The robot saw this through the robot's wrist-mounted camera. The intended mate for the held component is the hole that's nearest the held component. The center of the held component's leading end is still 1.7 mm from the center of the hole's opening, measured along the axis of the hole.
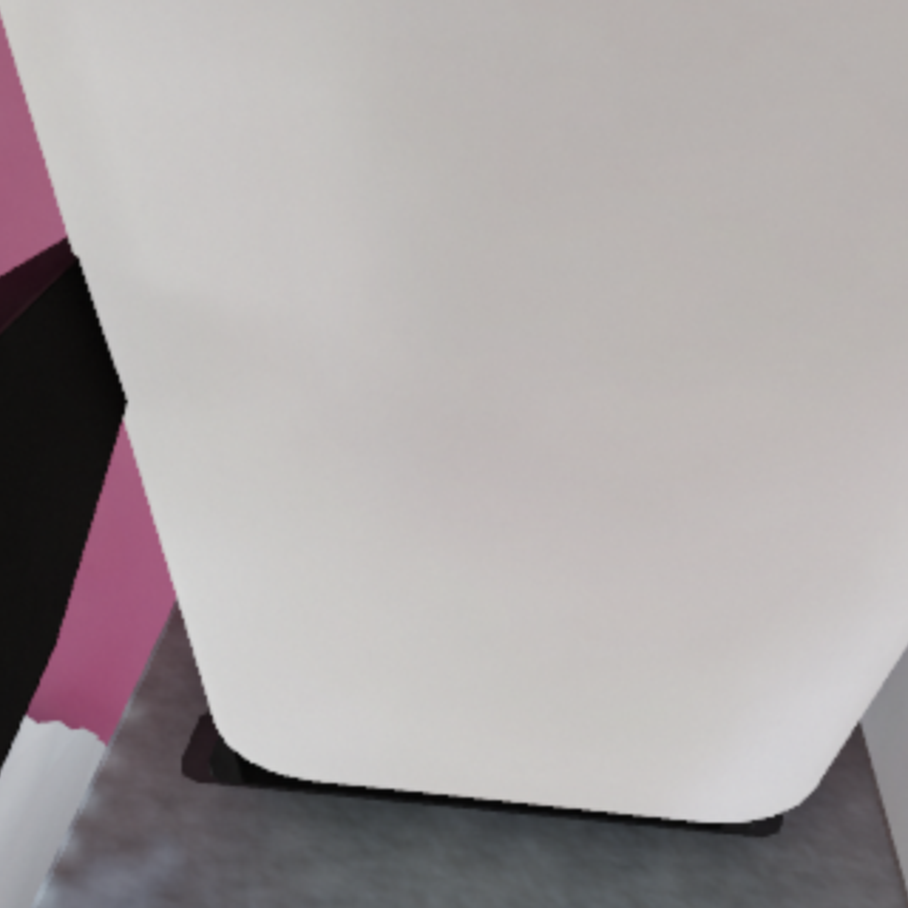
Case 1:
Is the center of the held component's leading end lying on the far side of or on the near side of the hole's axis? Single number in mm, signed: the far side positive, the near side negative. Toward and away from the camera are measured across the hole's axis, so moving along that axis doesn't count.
-1.9

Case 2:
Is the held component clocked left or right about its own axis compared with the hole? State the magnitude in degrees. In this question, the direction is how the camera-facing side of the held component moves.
0.9 degrees left

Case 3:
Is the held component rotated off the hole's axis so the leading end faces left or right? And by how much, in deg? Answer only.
0.7 degrees right

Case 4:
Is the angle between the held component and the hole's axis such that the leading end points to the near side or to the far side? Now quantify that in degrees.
0.7 degrees to the far side
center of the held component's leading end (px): [515, 775]
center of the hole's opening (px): [490, 767]
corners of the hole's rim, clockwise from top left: [229, 703], [750, 756], [762, 833], [201, 779]
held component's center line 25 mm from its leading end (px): [531, 669]
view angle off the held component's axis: 32.1 degrees
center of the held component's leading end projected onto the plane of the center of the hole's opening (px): [514, 781]
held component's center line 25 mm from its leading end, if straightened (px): [534, 667]
